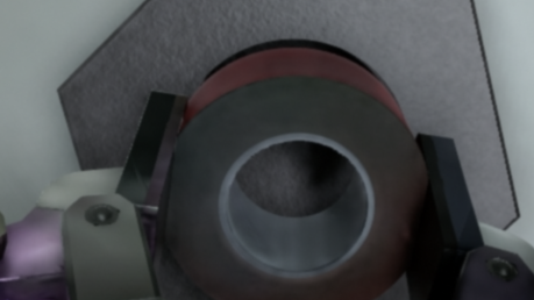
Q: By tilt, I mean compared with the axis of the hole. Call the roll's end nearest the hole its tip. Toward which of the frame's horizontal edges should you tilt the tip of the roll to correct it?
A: Toward the bottom edge
